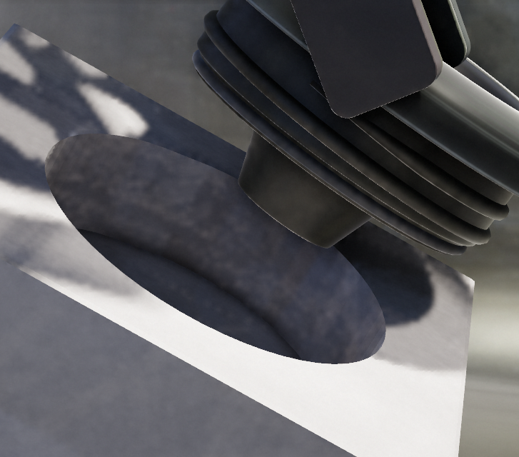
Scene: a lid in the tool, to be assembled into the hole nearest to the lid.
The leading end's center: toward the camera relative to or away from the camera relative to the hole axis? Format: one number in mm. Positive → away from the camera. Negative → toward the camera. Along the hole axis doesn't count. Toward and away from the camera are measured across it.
25.1
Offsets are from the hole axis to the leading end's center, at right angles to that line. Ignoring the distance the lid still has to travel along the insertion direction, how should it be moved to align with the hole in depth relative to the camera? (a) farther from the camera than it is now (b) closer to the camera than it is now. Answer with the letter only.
b
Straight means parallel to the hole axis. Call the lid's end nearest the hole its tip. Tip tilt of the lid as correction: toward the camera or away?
As correction, the tip should be tilted 11° away from the camera.
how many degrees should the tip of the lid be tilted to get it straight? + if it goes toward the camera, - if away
-11°
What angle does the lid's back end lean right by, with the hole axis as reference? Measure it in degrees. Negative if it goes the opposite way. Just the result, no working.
6
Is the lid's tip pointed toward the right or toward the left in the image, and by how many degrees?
Toward the left, 6°
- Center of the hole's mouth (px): (218, 243)
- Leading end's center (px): (283, 214)
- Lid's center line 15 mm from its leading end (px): (324, 158)
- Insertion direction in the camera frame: [-0.47, 0.80, 0.37]
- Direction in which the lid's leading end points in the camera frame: [-0.58, 0.79, 0.18]
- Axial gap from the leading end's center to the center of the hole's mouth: 3.1 mm
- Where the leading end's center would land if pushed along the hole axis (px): (276, 226)
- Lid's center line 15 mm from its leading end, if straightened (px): (317, 157)
